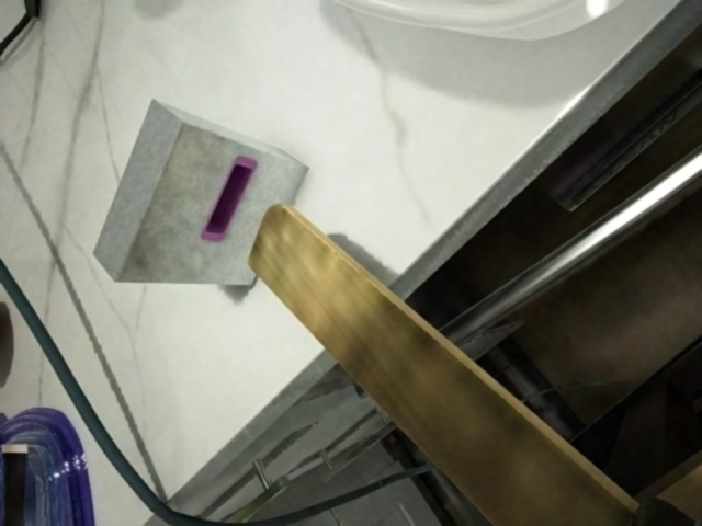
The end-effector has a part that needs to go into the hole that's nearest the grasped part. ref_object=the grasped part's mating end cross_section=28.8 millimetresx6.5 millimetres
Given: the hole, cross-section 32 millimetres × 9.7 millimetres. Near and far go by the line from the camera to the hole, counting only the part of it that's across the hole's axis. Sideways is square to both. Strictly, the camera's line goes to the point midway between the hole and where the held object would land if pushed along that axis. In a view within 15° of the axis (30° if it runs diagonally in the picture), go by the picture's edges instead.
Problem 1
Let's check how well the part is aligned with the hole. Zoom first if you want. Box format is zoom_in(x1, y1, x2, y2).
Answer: zoom_in(80, 70, 400, 390)
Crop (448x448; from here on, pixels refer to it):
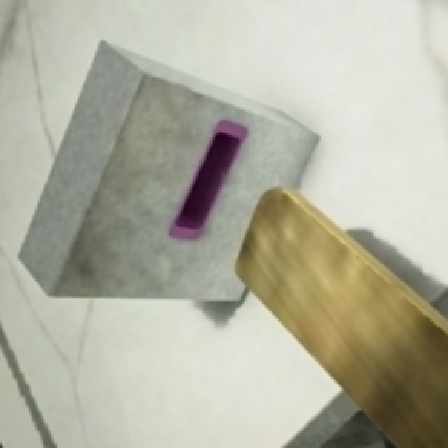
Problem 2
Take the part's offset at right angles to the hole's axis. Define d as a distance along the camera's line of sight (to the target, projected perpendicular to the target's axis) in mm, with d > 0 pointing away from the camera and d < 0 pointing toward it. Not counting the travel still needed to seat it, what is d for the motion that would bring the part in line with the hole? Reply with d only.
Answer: 2.4
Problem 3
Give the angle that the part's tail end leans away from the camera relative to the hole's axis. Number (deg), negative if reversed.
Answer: -15
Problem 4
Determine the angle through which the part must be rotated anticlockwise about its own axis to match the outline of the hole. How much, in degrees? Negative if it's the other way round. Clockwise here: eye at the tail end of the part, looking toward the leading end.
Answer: -2
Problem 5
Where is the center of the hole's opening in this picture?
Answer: (208, 182)
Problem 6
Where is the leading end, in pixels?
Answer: (257, 223)
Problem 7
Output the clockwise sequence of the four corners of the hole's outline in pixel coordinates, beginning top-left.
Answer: (217, 131), (241, 138), (199, 229), (174, 226)
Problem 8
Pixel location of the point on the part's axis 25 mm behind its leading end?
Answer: (298, 265)
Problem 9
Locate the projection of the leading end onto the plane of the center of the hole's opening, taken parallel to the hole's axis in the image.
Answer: (203, 178)
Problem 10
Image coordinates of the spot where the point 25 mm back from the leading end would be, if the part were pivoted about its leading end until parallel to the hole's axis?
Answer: (315, 271)
